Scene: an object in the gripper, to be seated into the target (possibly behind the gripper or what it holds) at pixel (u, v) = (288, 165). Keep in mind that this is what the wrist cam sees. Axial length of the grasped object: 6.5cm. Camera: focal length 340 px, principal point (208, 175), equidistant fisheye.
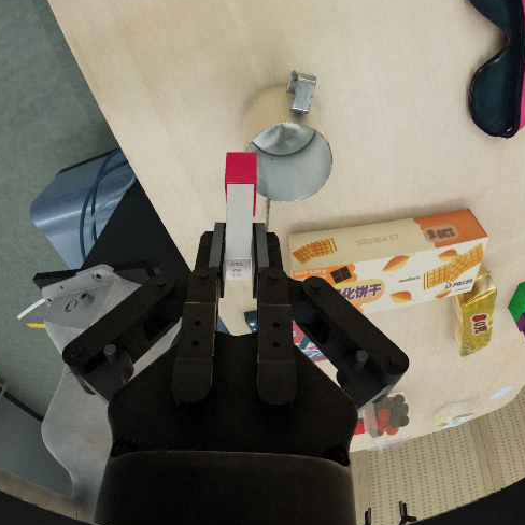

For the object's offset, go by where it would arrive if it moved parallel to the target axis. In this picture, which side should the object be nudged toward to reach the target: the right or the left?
It should be nudged toward the right.
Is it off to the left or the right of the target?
left
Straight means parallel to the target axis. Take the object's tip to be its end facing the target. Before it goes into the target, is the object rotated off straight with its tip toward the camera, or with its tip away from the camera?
It's rotated with its tip toward the camera.
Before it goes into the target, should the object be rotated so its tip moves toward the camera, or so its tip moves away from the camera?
It should be rotated so its tip moves away from the camera.
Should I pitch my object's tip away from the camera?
Yes.
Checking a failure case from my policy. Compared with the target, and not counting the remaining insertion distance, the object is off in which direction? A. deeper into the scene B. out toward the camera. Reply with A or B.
B
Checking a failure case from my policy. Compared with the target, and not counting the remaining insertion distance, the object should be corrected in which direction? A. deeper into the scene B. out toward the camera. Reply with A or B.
A
